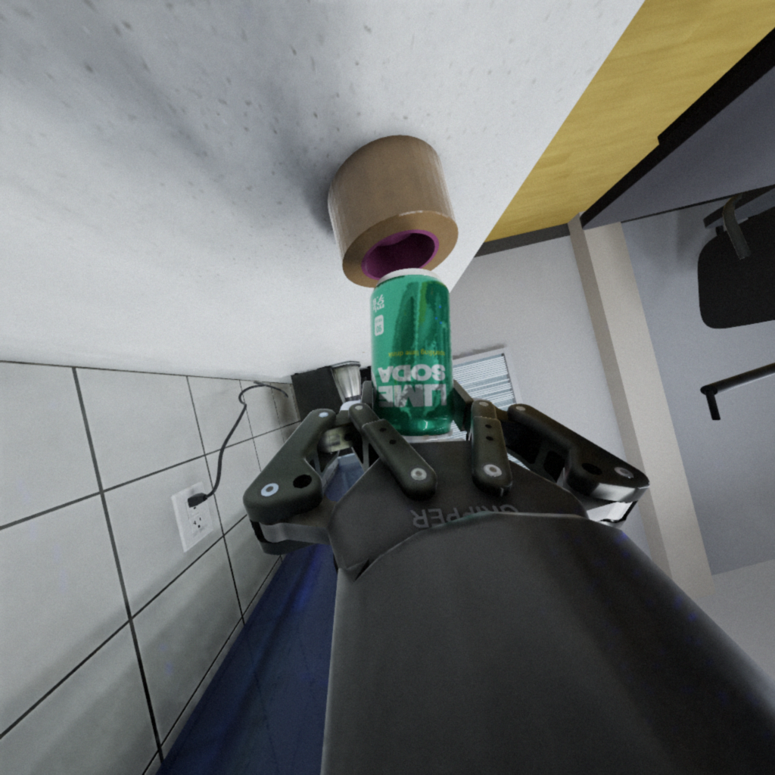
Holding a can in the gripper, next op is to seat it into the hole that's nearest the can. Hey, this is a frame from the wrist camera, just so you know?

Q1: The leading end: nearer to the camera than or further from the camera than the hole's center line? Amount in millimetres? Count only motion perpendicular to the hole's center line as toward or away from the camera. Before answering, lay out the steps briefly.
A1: Leading end at (408, 286), hole at (399, 259)
Gap along the axis ≈ 32.8 mm
Pushed straight in, it lands at (397, 242)
Its miss has a component of 16.3 px nearer to the camera
Scale that way ≈ 0.75 px/mm
Offset = 16.3 / 0.75 = 21.7 mm
So: 21.7 mm nearer

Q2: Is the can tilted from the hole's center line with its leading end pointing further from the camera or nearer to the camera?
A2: Further

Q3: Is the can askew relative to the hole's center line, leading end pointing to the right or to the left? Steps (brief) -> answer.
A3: Leading end at (408, 286)
50 mm back along its center line: (410, 354)
If it were straight, that would be at (424, 352)
The difference has a component of 13.8 px to the left
At about 1.41 px/mm, that's 13.8 / 1.41 = 9.8 mm
Its back end leans asin(9.8 / 50) = 11° that way, so its leading end points to the right
So: Right

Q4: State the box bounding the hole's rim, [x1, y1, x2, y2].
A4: [365, 233, 434, 278]

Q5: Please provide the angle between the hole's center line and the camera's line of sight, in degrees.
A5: 61

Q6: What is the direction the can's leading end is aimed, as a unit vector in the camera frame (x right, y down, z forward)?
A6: [-0.03, -1.00, 0.04]

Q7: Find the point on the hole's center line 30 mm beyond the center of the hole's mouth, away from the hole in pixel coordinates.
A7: (408, 294)

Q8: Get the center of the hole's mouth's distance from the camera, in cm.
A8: 21.3 cm
